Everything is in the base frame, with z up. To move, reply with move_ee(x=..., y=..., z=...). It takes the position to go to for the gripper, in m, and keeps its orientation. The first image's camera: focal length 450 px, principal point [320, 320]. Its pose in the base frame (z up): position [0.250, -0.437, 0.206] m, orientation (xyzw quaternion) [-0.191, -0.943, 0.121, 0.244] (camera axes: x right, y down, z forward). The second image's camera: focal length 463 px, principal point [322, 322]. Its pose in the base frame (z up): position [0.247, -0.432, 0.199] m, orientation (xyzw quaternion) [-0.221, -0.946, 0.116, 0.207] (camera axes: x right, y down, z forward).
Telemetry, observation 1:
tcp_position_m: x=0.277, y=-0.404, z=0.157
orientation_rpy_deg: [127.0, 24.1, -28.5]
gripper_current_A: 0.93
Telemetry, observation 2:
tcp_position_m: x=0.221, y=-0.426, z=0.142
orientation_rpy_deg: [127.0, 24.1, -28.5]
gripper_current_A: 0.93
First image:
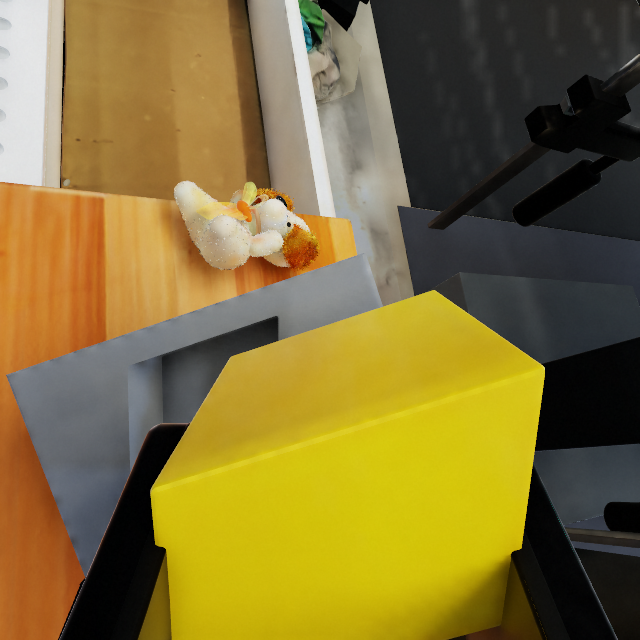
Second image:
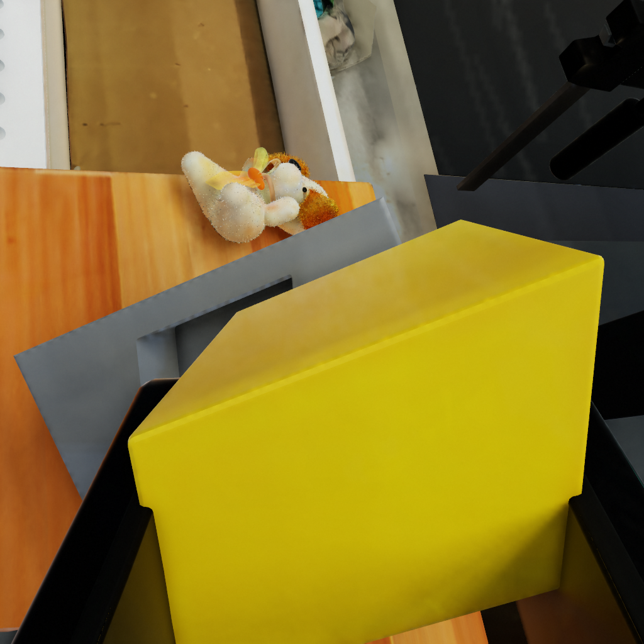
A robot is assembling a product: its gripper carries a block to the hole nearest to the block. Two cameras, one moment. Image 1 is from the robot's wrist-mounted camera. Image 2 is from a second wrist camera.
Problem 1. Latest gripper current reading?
0.93 A

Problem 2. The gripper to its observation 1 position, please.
move_ee(x=0.277, y=-0.404, z=0.157)

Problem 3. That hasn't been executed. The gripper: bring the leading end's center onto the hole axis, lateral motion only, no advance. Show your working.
Now at x=0.221, y=-0.426, z=0.142
Move by x=0.027, y=-0.006, z=-0.016
x: 0.221 + 0.027 = 0.248
y: -0.426 - 0.006 = -0.432
z: 0.142 - 0.016 = 0.126
Final answer: move_ee(x=0.248, y=-0.432, z=0.126)
